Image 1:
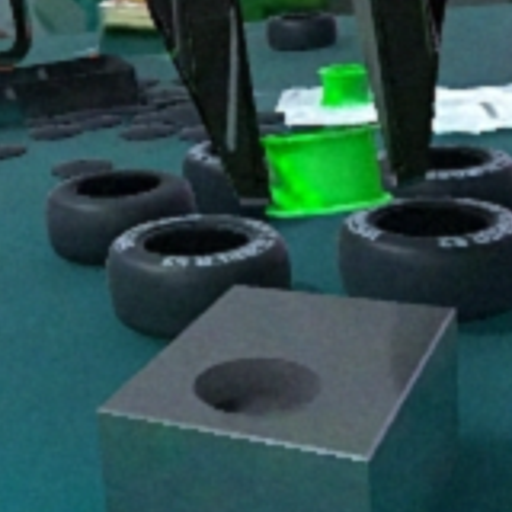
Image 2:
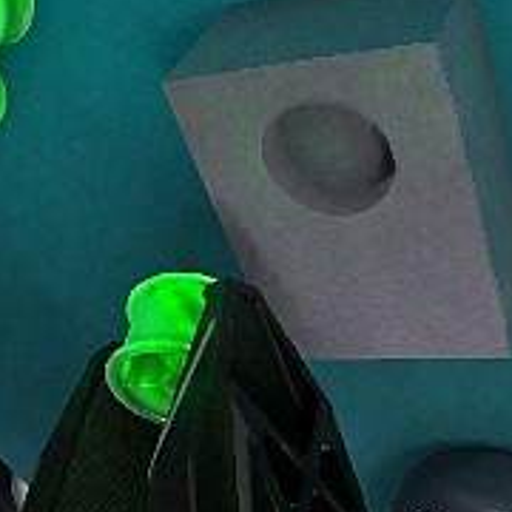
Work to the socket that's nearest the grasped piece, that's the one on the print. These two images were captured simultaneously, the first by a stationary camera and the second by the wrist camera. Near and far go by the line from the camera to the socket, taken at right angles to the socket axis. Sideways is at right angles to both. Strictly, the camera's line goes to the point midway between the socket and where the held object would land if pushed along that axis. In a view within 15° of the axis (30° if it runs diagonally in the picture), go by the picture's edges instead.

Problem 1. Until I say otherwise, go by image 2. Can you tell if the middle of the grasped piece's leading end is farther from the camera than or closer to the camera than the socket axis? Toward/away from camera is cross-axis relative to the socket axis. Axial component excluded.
Farther
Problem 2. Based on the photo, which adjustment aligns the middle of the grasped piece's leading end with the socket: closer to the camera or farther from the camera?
Closer
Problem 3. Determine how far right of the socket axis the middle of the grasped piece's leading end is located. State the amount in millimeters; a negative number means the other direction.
-5.5
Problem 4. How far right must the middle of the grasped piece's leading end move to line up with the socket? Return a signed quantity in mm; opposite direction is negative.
5.5
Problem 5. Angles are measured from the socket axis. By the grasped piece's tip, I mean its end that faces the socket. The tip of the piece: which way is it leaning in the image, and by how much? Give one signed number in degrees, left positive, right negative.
12°
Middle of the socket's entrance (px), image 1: (256, 384)
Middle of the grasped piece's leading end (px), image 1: (328, 206)
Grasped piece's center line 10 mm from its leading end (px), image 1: (319, 145)
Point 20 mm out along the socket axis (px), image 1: (249, 273)
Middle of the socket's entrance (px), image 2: (327, 159)
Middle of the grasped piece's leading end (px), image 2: (197, 320)
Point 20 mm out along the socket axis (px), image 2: (286, 237)
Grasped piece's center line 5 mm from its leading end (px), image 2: (189, 347)
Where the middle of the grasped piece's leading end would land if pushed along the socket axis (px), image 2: (268, 194)
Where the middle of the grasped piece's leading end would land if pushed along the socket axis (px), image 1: (336, 381)
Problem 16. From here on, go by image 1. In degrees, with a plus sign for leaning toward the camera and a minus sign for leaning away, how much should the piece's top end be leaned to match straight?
+11°
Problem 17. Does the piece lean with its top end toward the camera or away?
away
